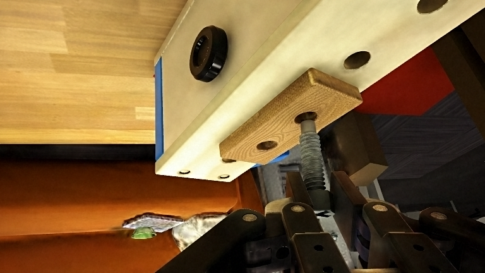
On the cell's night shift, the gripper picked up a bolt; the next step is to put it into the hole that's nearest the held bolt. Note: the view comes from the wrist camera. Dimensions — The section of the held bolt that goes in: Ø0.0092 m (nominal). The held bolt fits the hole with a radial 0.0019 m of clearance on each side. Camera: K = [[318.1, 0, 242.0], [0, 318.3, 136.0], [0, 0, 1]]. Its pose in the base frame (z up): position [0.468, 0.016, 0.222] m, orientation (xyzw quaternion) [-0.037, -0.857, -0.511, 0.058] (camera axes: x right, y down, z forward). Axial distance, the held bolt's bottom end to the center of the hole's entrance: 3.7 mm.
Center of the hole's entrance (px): [306, 118]
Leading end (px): [307, 123]
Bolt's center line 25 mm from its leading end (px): [312, 163]
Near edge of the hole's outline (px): [304, 112]
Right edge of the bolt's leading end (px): [315, 121]
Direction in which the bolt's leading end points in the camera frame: [0.00, -0.89, 0.46]
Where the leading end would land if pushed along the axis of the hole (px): [306, 117]
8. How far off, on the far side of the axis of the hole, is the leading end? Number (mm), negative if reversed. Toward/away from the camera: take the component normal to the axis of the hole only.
-0.8
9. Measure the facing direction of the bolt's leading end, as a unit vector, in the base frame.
[-0.14, -0.02, -0.99]
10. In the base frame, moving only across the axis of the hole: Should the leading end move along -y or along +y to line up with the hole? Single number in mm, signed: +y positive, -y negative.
+0.8
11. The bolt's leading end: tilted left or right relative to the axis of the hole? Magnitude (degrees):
8 degrees right
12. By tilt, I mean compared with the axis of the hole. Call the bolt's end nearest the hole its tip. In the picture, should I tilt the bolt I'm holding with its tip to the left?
Yes
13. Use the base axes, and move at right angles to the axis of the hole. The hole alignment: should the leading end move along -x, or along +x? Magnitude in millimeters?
0.1 mm -x
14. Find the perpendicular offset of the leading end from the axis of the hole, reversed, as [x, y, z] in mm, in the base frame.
[-0.1, 0.8, 0.0]
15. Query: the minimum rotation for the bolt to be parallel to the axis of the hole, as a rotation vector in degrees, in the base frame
[1, -8, 0]
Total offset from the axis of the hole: 0.8 mm
